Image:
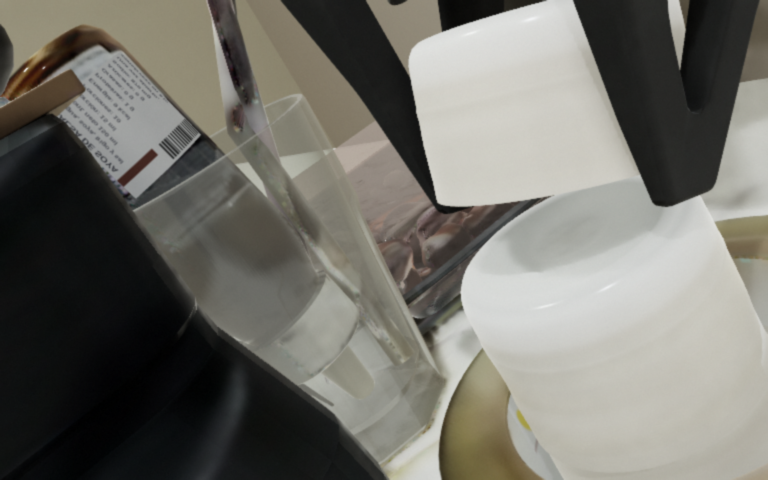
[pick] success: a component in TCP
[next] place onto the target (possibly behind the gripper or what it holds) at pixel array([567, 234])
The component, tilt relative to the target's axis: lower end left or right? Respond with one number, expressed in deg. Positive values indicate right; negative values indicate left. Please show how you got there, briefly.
Lower end at (565, 170)
30 mm back along its center line: (535, 23)
If it were straight, that would be at (499, 39)
The difference has a component of 40.7 px right
At about 5.35 px/mm, that's 40.7 / 5.35 = 7.6 mm
Its rear end leans asin(7.6 / 30) = 15° that way, so its lower end points left
Final answer: -15
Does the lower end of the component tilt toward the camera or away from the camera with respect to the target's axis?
Toward
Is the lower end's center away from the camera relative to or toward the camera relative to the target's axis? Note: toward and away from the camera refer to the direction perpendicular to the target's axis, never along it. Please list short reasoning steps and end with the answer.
Lower end at (565, 170), target at (567, 234)
Gap along the axis ≈ 11.1 mm
Pushed straight on, it lands at (587, 215)
Its miss has a component of 8.5 px away from the camera
Scale that way ≈ 2.0 px/mm
Offset = 8.5 / 2.0 = 4.2 mm
Final answer: Away
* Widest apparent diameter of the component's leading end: 275 px
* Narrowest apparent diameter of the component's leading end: 37 px
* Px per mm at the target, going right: 5.0
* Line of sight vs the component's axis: 82 degrees
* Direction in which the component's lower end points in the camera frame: [0.24, 0.96, 0.17]
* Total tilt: 19 degrees
